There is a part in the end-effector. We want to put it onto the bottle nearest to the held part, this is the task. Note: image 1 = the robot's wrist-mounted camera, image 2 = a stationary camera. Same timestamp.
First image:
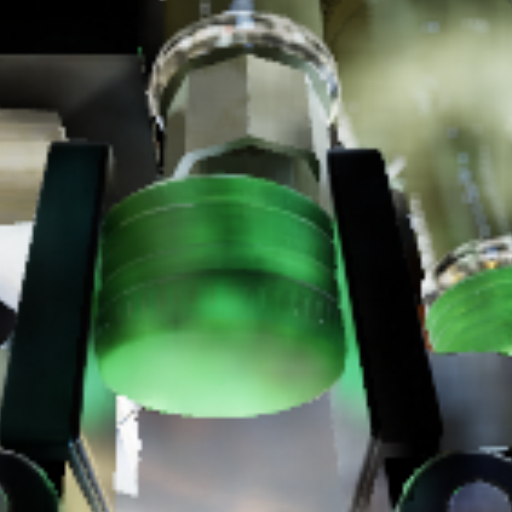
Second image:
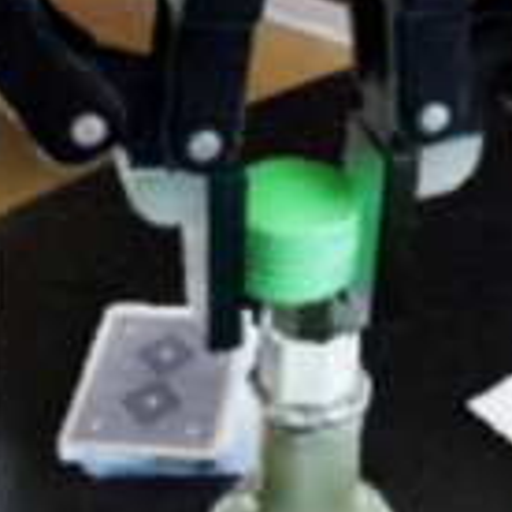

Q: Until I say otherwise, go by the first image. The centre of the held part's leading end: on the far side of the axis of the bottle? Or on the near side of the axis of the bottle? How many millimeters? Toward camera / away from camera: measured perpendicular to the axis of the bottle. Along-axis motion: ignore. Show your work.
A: The first image: leading end at [217, 234], bottle at [250, 194]
The second image: leading end at [287, 266], bottle at [311, 316]
Let g be the gap along the axis, d the offset away from the first image's camera, and s the offset to the right in the first image
s ≈ -3.8 mm
In the first image it looks 4.2 mm out along the axis: 0.77 g + 0.64 d + 0.01 s = 4.2
In the second image it looks 9.5 mm out along the axis: 0.81 g - 0.56 d + 0.19 s = 9.5
Solving: g = 9.4 mm, d = -4.7 mm
Final answer: 4.7 mm to the near side
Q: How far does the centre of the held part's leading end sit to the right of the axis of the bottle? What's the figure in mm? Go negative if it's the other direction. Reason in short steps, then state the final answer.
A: Leading end at [217, 234], bottle at [250, 194]
Gap along the axis ≈ 9.4 mm
Pushed straight on, it lands at [217, 169]
Its miss has a component of 32.2 px left
Scale that way ≈ 8.55 px/mm
Offset = 32.2 / 8.55 = 3.8 mm
Final answer: -3.8
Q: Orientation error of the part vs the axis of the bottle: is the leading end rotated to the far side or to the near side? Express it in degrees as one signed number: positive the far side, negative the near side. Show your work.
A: Leading end at [217, 234]
10 mm back along its center line: [218, 315]
If it were straight, that would be at [218, 311]
The difference has a component of 4.6 px to the far side
At about 5.1 px/mm, that's 4.6 / 5.1 = 0.9 mm
Its tail end leans asin(0.9 / 10) = 5° that way, so its leading end points to the near side
Final answer: -5
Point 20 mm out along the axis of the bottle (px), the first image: [256, 337]
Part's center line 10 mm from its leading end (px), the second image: [289, 223]
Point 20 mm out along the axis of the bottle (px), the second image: [316, 228]
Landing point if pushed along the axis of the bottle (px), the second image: [285, 306]
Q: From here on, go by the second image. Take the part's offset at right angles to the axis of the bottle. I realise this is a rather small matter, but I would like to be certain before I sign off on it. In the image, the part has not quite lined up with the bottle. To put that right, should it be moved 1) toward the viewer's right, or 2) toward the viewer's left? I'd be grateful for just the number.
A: 1
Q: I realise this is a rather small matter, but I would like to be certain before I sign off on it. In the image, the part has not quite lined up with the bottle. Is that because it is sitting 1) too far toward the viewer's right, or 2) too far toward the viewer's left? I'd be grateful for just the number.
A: 2
